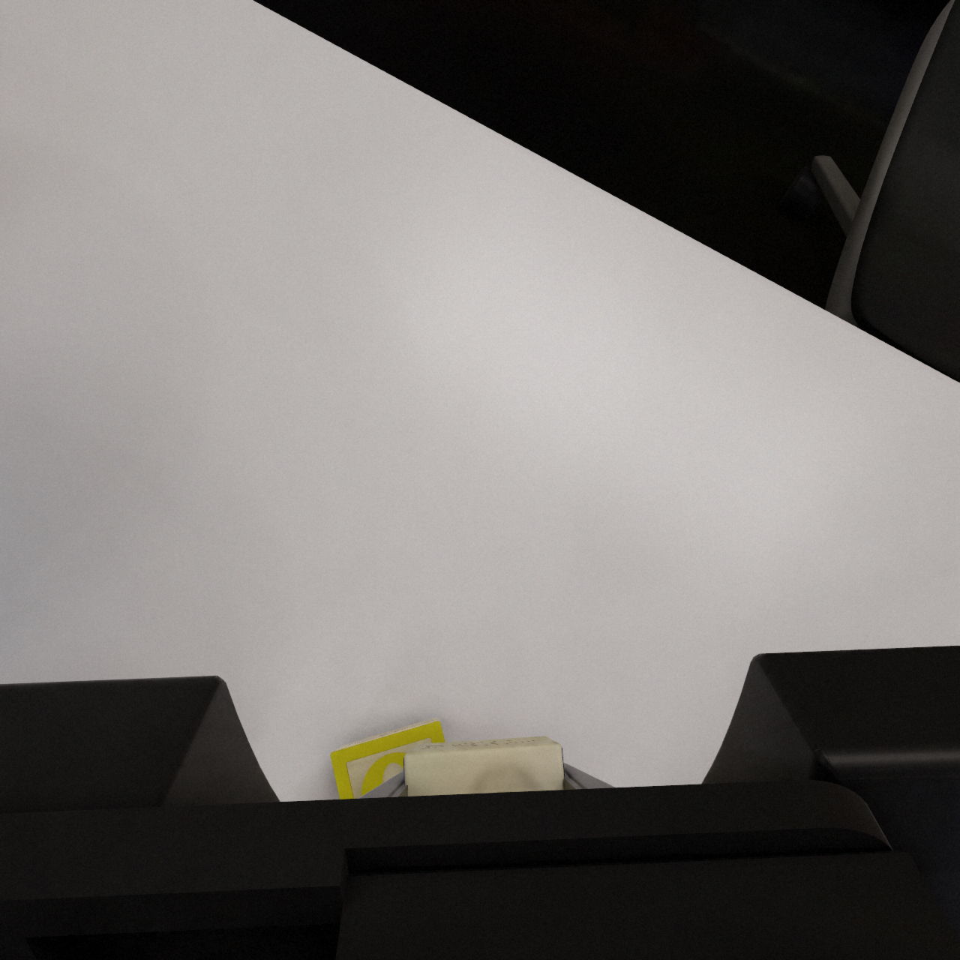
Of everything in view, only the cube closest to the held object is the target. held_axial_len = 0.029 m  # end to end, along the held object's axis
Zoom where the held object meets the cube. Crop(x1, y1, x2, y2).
crop(270, 400, 830, 960)
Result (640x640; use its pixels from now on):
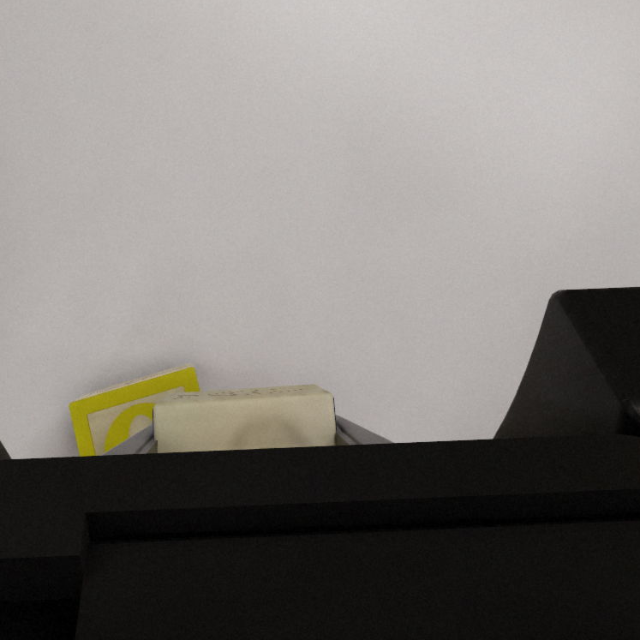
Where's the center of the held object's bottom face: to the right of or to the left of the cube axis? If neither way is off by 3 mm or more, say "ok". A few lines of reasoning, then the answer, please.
Leading end at [246, 470], cube at [147, 451]
Gap along the axis ≈ 33.7 mm
Pushed straight on, it lands at [235, 447]
Its miss has a component of 88.0 px to the right
Scale that way ≈ 4.49 px/mm
Offset = 88.0 / 4.49 = 19.6 mm
=> Right
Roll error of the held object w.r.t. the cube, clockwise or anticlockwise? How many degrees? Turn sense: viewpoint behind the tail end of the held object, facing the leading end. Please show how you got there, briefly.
Across its leading end, its midline runs from [169, 475] to [324, 465]
Matched to the cube, that would run from [171, 493] to [321, 447]
So it's rolled about 12° clockwise
=> Clockwise, 12°
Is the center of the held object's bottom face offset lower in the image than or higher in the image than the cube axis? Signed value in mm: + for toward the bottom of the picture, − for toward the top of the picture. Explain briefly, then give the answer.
Leading end at [246, 470], cube at [147, 451]
Gap along the axis ≈ 33.7 mm
Pushed straight on, it lands at [235, 447]
Its miss has a component of 2.8 px toward the top of the picture
Scale that way ≈ 4.82 px/mm
Offset = 2.8 / 4.82 = 0.6 mm
=> -0.6
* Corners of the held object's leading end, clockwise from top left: [166, 393], [317, 383], [331, 551], [172, 562]
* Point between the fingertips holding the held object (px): [239, 439]
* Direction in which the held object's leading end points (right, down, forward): [0.00, 0.28, 0.96]
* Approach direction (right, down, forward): [-0.07, 0.27, 0.96]
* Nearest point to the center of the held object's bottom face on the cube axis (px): [141, 475]
